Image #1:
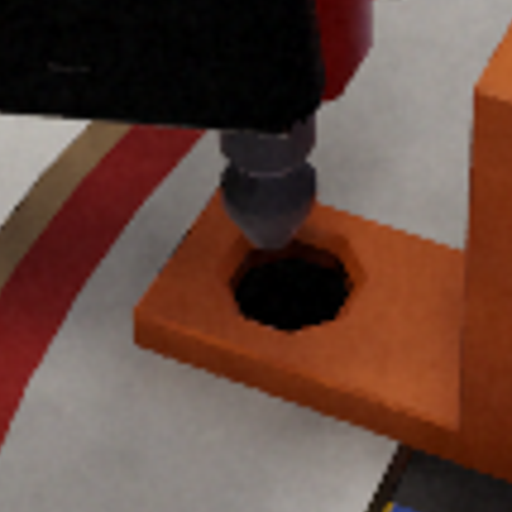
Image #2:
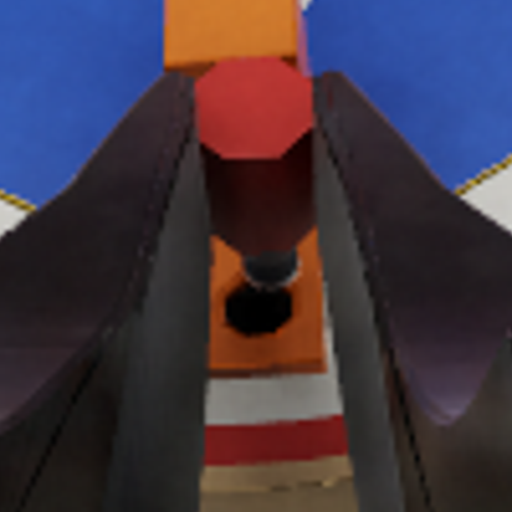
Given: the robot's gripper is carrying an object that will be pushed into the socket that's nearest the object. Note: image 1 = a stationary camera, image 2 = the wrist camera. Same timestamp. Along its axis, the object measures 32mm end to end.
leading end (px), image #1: (271, 238)
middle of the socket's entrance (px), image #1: (291, 274)
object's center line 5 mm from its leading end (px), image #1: (268, 178)
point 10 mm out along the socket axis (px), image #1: (291, 154)
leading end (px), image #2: (273, 282)
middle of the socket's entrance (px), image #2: (257, 303)
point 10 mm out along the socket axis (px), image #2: (248, 254)
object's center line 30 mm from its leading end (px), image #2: (251, 115)
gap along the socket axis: 4.8 mm
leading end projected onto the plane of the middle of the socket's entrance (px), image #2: (277, 305)
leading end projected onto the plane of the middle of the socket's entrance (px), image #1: (271, 295)
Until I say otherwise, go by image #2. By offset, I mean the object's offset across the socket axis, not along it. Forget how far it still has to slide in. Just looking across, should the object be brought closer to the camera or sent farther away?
farther away
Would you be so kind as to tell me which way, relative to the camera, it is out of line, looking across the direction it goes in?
Toward the camera
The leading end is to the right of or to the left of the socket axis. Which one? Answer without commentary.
right
